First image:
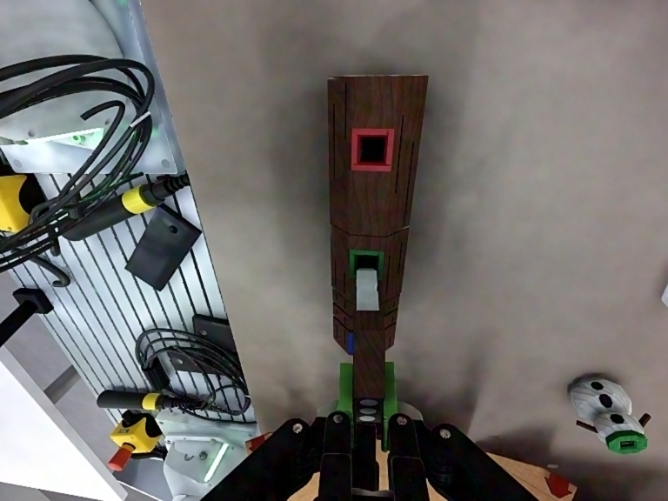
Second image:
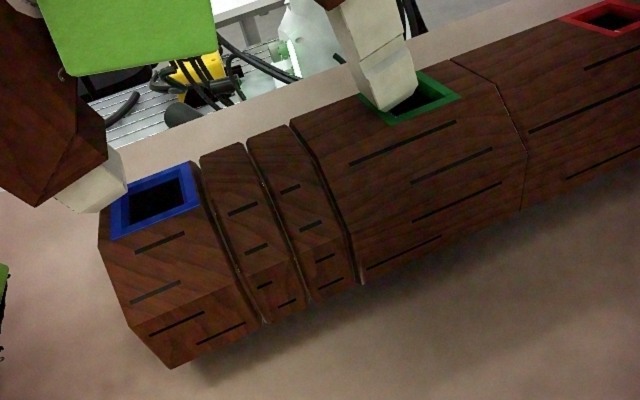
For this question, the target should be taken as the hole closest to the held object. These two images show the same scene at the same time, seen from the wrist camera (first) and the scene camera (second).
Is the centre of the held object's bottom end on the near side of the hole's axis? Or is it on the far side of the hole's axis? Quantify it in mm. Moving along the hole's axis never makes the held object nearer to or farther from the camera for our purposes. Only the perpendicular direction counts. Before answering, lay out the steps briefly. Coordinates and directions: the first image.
The first image: leading end at (366, 272), hole at (366, 265)
The second image: leading end at (390, 96), hole at (405, 95)
Let g be the gap along the axis, d the offset away from the first image's camera, and s the offset to the right in the first image
s ≈ 0.4 mm
In the first image it looks 4.6 mm out along the axis: 0.55 g + 0.84 d = 4.6
In the second image it looks 0.2 mm out along the axis: 0.87 g - 0.21 d - 0.44 s = 0.2
Solving: g = 1.5 mm, d = 4.5 mm
=> 4.5 mm to the far side
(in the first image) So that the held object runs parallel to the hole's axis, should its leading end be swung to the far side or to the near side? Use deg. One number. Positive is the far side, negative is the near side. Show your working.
If it were straight, the held object would be seen about 34° from end-on
It's seen about 49° from end-on
Its rear end leans 49 - 34 = 15° to the far side, so its leading end points to the near side
=> 15
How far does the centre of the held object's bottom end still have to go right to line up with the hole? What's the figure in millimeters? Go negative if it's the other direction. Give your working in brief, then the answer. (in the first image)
Leading end at (366, 272), hole at (366, 265)
Gap along the axis ≈ 1.5 mm
Pushed straight in, it lands at (366, 271)
Its miss has a component of 0.6 px right
Scale that way ≈ 1.59 px/mm
Offset = 0.6 / 1.59 = 0.4 mm
=> -0.4
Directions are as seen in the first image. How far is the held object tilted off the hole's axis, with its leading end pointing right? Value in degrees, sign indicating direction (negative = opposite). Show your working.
Leading end at (366, 272)
50 mm back along its center line: (368, 346)
If it were straight, that would be at (359, 330)
The difference has a component of 10.8 px right
At about 2.01 px/mm, that's 10.8 / 2.01 = 5.4 mm
Its rear end leans asin(5.4 / 50) = 6° that way, so its leading end points left
=> -6
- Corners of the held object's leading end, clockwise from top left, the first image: (358, 267), (374, 267), (373, 277), (357, 277)
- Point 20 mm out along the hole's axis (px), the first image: (364, 284)
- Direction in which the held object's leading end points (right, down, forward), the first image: [0.05, -0.71, 0.71]
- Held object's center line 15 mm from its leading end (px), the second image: (374, 50)
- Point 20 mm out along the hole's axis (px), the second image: (400, 21)
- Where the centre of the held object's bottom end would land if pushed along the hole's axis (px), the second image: (391, 101)
